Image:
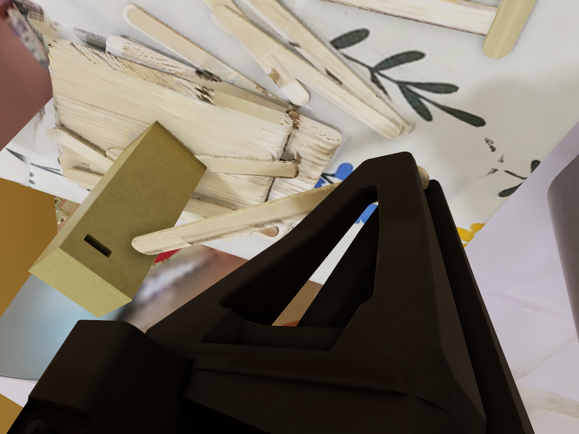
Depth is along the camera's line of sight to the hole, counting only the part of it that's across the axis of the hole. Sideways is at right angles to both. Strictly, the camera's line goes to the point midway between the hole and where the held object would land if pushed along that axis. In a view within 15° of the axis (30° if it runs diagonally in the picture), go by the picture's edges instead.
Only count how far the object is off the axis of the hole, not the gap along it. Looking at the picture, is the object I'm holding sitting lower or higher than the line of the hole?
lower
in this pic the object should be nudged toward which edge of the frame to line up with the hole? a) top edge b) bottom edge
a
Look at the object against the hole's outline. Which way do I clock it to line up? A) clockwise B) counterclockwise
A
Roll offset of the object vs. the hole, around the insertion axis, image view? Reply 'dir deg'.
ccw 7.7
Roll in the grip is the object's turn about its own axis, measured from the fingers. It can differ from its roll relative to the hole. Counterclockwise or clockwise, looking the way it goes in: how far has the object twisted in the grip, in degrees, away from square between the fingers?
counterclockwise, 4.3 degrees
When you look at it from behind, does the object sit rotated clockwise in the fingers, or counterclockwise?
counterclockwise
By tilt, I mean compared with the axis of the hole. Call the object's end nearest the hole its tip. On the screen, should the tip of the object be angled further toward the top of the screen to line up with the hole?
No
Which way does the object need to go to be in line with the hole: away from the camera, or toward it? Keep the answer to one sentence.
It needs to go toward the camera.
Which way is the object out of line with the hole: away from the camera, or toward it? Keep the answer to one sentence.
It is out of line away from the camera.
